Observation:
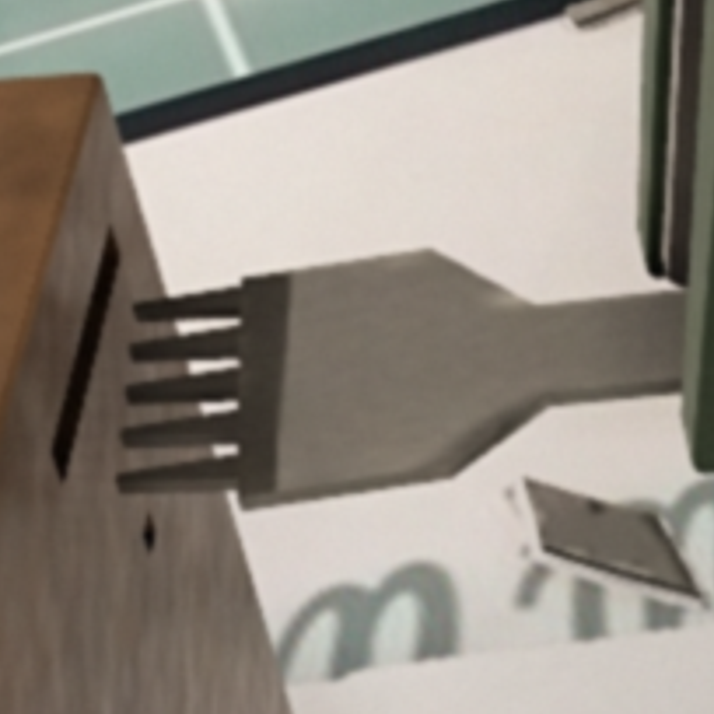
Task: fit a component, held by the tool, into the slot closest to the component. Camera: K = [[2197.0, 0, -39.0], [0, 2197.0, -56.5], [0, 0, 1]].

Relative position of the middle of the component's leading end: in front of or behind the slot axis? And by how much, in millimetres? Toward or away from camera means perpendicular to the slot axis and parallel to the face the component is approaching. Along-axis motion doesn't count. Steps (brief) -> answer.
Leading end at [121, 396], slot at [87, 348]
Gap along the axis ≈ 1.5 mm
Pushed straight in, it lands at [100, 396]
Its miss has a component of 11.0 px away from the viewer
Scale that way ≈ 4.42 px/mm
Offset = 11.0 / 4.42 = 2.5 mm
Final answer: 2.5 mm behind
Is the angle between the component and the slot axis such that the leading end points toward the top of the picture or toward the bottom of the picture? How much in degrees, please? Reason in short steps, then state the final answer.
Leading end at [121, 396]
30 mm back along its center line: [581, 346]
If it were straight, that would be at [584, 387]
The difference has a component of 41.0 px toward the top of the picture
At about 16.2 px/mm, that's 41.0 / 16.2 = 2.5 mm
Its back end leans asin(2.5 / 30) = 5° that way, so its leading end points toward the bottom of the picture
Final answer: 5° down
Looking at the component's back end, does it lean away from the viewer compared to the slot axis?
yes
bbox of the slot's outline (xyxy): [50, 221, 120, 488]
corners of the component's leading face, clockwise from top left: [123, 303], [127, 315], [119, 496], [115, 483]
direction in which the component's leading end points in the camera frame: [-0.96, 0.15, 0.23]
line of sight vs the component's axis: 79°
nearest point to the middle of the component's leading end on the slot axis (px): [109, 347]
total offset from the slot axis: 4.0 mm
